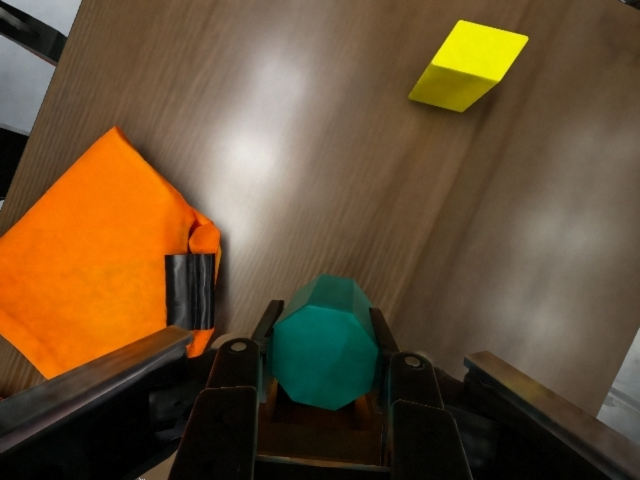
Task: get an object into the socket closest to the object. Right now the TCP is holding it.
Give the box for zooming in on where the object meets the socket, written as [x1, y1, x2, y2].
[130, 160, 450, 480]
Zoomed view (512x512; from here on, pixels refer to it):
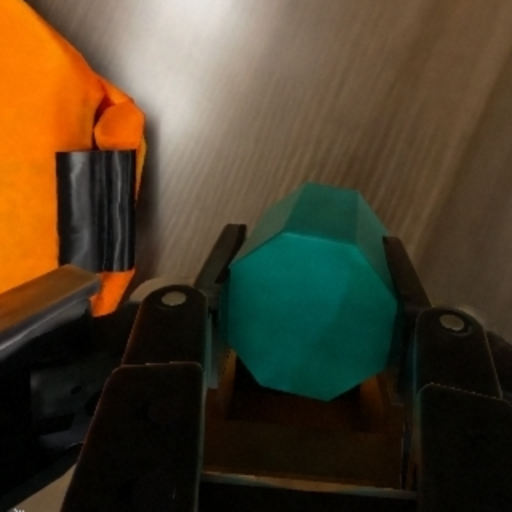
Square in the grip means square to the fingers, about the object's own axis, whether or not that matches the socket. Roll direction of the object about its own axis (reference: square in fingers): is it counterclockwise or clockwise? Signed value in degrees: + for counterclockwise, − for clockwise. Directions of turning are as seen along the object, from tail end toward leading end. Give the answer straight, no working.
-6.2
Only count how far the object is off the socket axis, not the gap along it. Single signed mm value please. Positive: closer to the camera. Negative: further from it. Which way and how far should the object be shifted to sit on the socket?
-4.9
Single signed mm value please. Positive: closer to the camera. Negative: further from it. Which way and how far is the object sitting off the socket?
4.9
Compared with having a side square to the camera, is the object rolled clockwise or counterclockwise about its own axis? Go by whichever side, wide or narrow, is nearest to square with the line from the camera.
Clockwise
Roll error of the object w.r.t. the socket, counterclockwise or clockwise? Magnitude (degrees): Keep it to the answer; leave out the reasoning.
Clockwise, 6.7 degrees
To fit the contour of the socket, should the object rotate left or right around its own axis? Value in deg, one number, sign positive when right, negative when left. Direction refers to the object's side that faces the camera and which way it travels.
+6.7
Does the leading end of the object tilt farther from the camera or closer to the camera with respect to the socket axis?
Farther
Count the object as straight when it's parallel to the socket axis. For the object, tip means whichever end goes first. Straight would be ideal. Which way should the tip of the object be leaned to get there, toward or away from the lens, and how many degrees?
Toward the lens, 7.2°
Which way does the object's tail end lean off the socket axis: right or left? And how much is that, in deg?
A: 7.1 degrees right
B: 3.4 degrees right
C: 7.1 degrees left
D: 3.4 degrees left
B
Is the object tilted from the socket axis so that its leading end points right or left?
Left
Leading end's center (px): (305, 339)
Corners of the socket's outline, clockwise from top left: (239, 324), (365, 335), (391, 435), (209, 418)
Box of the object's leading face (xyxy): [253, 294, 343, 405]
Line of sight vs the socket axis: 59.0 degrees
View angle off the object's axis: 55.1 degrees
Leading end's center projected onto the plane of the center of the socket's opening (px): (301, 380)
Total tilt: 7.9 degrees
